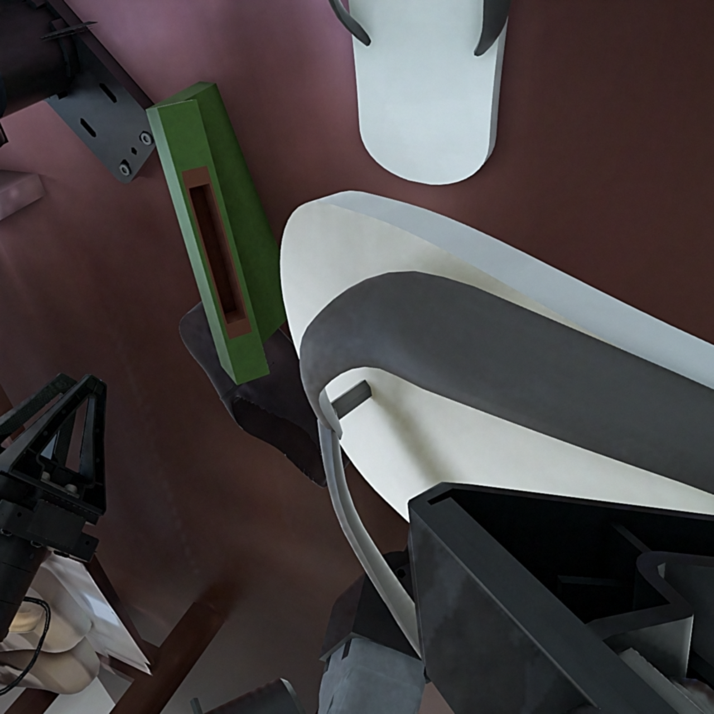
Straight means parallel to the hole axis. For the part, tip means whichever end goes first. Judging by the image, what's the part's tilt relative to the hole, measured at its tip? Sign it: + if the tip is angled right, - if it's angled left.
-7°
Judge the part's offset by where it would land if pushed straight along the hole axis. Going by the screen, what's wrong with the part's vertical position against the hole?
It's high
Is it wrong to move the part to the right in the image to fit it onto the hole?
No
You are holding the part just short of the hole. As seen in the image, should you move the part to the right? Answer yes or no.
Yes
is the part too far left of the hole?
yes
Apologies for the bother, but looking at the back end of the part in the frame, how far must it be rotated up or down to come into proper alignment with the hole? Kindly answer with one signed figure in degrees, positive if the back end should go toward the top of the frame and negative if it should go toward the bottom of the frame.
+4°
